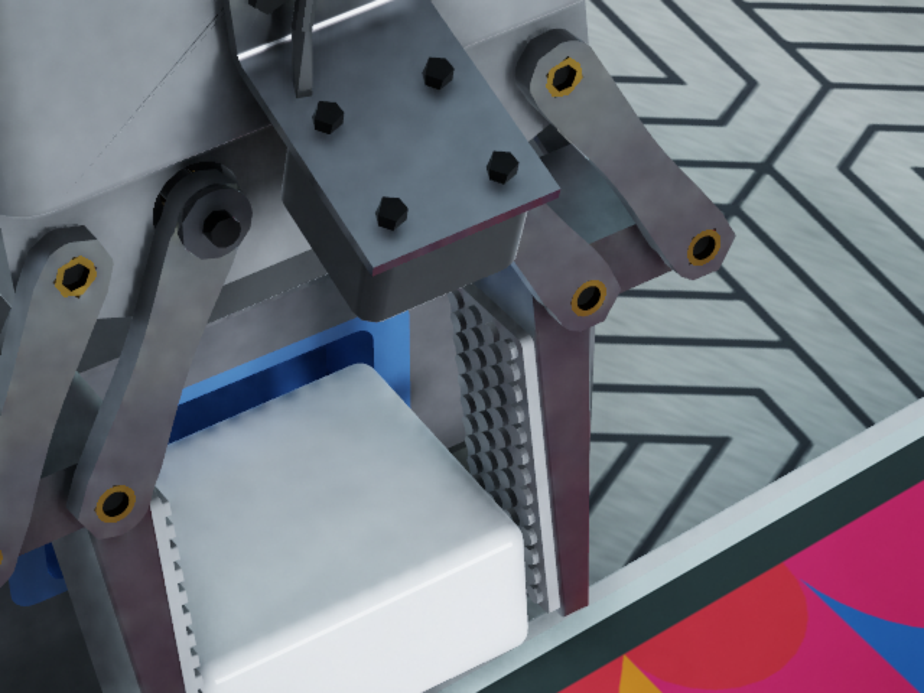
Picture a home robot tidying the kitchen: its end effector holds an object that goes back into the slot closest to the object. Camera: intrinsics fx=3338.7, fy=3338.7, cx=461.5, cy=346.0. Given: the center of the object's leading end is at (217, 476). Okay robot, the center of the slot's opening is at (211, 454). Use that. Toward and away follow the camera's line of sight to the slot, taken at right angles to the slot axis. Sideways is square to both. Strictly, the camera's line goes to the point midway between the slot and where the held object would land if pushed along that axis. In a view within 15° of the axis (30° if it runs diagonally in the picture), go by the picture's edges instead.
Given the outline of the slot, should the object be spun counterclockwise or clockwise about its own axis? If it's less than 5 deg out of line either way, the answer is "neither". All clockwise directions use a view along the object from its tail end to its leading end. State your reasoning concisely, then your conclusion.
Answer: Across its leading end, its midline runs from (61, 545) to (368, 410)
Matched to the slot, that would run from (61, 544) to (368, 410)
So it's rolled about 0°
Answer: neither

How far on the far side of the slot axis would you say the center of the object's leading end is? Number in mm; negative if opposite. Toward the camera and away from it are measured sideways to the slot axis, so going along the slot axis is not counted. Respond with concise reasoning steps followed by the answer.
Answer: Leading end at (217, 476), slot at (211, 454)
Gap along the axis ≈ 2.3 mm
Pushed straight in, it lands at (211, 467)
Its miss has a component of 10.0 px to the far side
Scale that way ≈ 3.77 px/mm
Offset = 10.0 / 3.77 = 2.7 mm
Answer: +2.7

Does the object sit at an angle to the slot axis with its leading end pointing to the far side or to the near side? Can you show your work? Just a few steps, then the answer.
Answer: If it were straight, the object would be seen about 52° from end-on
It's seen about 47° from end-on
Its tail end leans 52 - 47 = 5° to the near side, so its leading end points to the far side
Answer: Far side

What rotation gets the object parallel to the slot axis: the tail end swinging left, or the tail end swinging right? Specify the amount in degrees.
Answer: Left, 3 deg

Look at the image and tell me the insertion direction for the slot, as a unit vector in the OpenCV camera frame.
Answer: [-0.51, -0.62, 0.60]

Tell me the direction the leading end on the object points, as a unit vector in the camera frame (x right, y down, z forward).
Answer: [-0.52, -0.54, 0.66]

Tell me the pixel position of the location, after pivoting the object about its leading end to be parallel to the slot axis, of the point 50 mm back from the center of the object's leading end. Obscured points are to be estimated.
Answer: (367, 685)
